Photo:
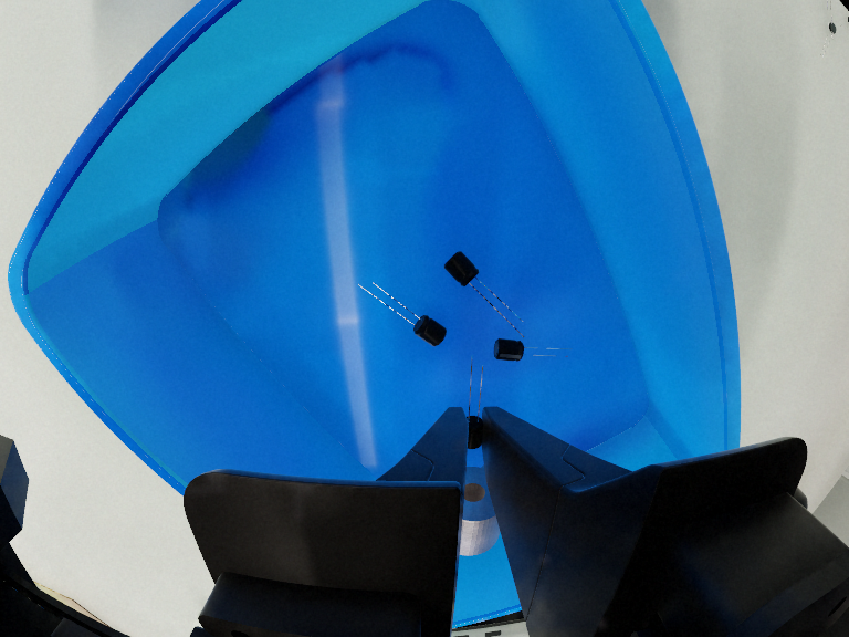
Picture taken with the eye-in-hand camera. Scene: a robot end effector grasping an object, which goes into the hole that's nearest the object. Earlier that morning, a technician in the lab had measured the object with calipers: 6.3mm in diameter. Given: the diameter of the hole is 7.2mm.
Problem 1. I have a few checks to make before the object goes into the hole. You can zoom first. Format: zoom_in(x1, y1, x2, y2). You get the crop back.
zoom_in(370, 340, 560, 530)
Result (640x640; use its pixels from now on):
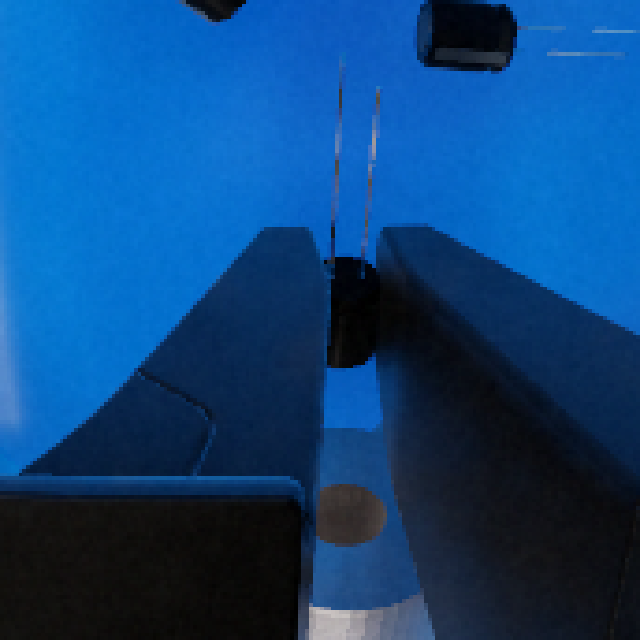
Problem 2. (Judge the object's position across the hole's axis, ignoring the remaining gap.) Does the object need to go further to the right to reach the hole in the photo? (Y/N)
Y
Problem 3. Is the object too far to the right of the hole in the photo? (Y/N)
N
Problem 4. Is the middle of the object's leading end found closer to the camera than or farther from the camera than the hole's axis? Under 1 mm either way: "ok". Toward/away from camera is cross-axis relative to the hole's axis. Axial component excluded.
farther
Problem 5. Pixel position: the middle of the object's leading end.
[339, 346]
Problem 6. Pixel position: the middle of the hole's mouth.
[345, 514]
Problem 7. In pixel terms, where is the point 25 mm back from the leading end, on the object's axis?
[363, 101]
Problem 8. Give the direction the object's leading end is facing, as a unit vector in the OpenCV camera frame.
[0.00, 0.89, 0.46]
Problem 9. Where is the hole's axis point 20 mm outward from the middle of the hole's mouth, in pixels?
[366, 360]
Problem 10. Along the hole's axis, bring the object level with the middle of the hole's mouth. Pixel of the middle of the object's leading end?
[325, 467]
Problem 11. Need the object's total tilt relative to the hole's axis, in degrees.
0°
